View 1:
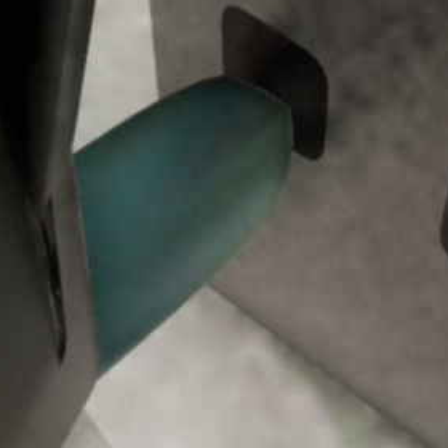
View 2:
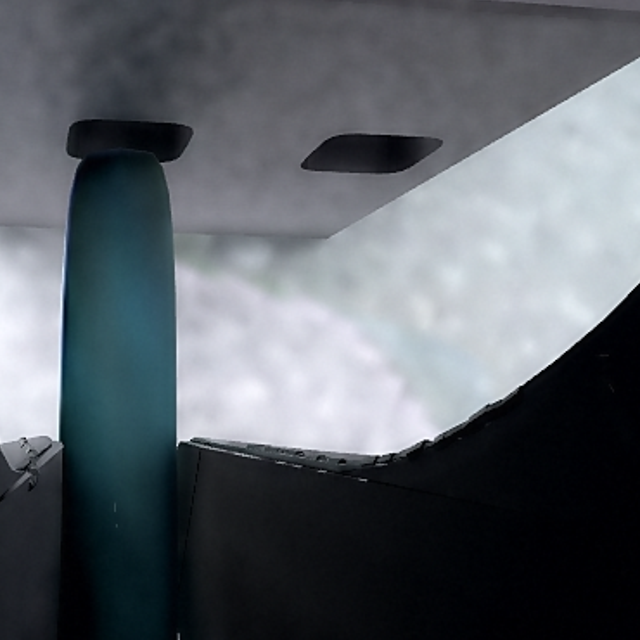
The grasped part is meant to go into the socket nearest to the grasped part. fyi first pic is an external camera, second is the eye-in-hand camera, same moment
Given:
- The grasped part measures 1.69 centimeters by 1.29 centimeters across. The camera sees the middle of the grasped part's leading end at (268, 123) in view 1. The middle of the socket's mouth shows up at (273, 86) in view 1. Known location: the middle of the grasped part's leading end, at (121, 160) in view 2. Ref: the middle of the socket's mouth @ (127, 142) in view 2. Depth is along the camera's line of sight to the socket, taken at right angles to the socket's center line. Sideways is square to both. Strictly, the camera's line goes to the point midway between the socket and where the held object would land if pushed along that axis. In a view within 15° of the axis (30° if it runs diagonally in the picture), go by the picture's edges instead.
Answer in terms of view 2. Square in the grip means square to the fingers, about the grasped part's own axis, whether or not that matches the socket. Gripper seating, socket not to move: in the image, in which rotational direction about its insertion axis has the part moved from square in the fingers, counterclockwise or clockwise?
Counterclockwise
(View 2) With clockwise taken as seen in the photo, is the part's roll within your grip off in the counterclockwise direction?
Yes
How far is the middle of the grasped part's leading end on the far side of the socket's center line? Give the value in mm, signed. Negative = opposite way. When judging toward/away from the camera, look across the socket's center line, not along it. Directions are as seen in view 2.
5.9
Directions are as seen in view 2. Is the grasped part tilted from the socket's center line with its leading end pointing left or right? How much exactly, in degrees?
0 degrees
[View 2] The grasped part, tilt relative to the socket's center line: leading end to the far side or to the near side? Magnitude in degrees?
far side, 10 degrees
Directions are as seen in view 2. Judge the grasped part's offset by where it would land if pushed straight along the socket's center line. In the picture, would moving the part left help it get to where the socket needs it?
No
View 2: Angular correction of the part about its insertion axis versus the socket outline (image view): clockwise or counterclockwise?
clockwise
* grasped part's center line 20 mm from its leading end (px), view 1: (133, 229)
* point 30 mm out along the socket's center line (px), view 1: (57, 288)
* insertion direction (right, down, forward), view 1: [0.58, -0.63, 0.51]
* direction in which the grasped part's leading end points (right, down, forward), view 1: [0.56, -0.52, 0.64]
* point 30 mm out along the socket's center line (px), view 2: (122, 407)
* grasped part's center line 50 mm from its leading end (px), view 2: (117, 590)
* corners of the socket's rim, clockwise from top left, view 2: (71, 117), (200, 124), (175, 164), (62, 158)
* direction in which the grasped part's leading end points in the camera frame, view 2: [0.00, -0.97, 0.23]
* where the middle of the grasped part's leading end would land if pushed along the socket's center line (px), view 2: (121, 155)
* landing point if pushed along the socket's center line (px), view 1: (272, 120)
